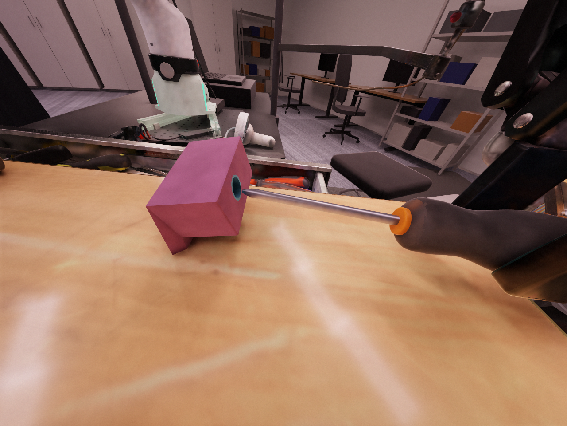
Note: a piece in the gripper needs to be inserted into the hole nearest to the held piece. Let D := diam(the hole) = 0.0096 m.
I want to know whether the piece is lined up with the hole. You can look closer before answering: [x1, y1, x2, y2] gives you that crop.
[200, 140, 300, 240]
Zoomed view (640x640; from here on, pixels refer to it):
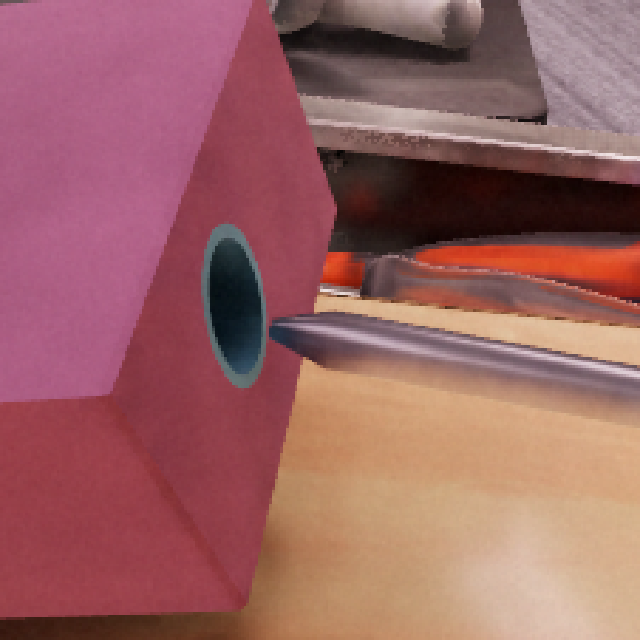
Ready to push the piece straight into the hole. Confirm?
No. Swing the piece's rear end 15° up in the image, pivoting on its leading end. Shift the piece 2 mm toward the camera. Then slide it straight in.
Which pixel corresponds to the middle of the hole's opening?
x=236, y=306
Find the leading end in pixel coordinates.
x=272, y=328
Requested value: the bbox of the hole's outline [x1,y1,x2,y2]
[208, 236, 262, 374]
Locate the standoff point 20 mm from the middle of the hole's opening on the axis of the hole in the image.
x=516, y=286
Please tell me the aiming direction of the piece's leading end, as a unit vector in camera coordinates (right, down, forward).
[-0.98, -0.20, 0.09]
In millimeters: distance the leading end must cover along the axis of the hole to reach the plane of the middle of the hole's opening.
2 mm
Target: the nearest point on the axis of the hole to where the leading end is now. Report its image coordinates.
x=258, y=305
